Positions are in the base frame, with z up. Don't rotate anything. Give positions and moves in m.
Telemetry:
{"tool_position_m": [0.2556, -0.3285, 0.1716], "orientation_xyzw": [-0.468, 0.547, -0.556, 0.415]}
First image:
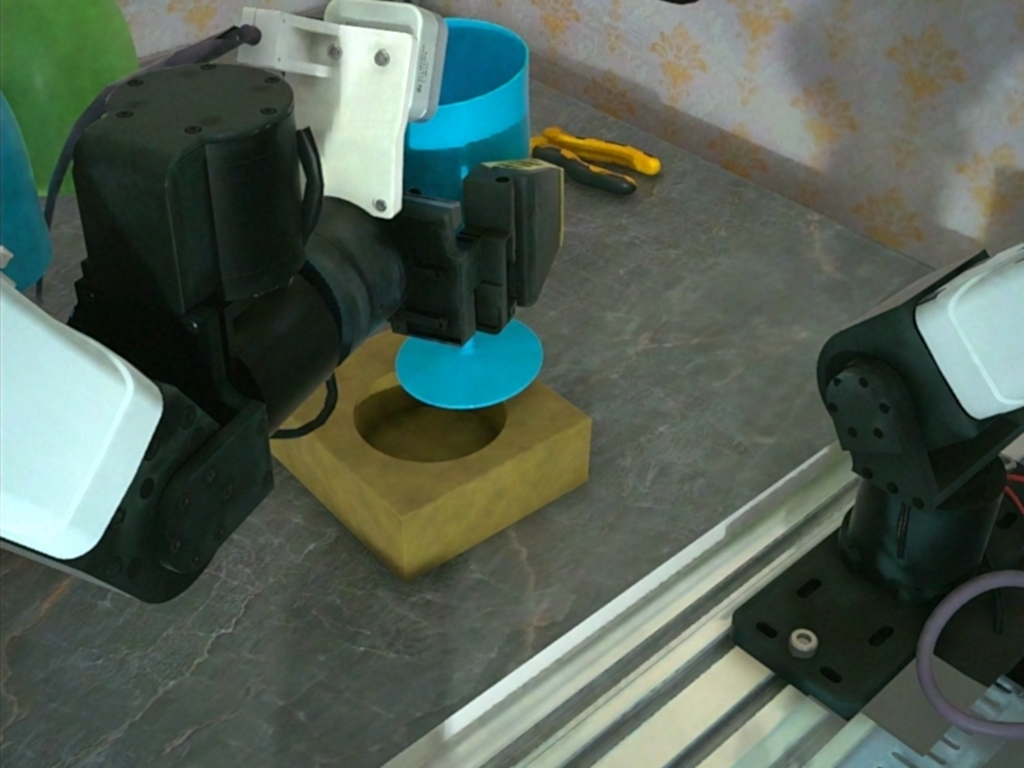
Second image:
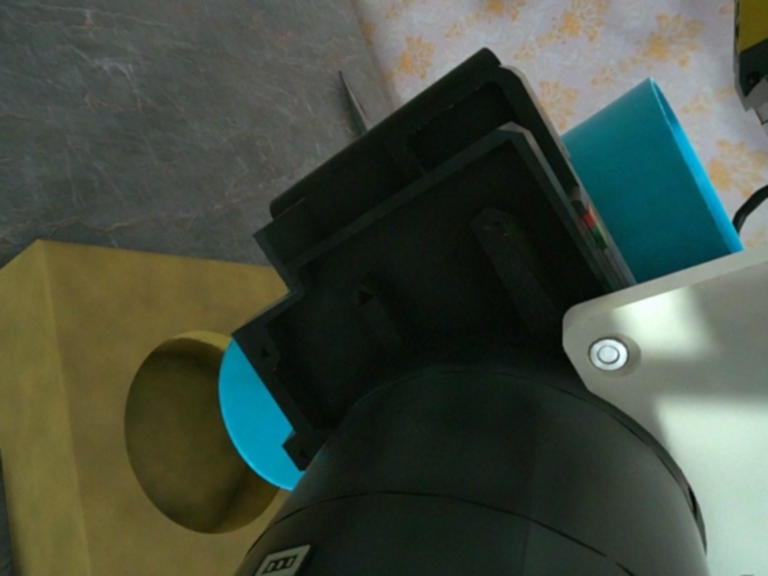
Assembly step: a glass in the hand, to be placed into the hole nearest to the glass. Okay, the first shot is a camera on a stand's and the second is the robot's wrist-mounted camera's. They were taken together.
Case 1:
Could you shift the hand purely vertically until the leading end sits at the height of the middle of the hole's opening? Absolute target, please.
[0.2556, -0.3285, 0.1534]
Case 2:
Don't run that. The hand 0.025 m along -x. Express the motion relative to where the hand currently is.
[-0.0250, 0.0000, 0.0000]
